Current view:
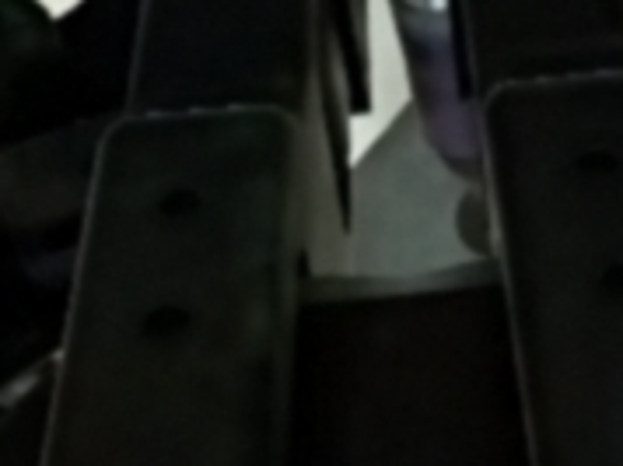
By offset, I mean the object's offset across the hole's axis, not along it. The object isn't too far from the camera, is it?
No, it isn't.

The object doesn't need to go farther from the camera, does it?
Yes, it does.

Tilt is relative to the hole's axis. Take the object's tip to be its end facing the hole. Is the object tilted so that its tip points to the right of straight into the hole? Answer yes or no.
no

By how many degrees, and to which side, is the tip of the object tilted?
5° to the left

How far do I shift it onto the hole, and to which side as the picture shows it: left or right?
1 mm to the right

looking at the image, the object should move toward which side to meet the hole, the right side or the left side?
the right side

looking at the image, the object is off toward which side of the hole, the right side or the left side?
the left side
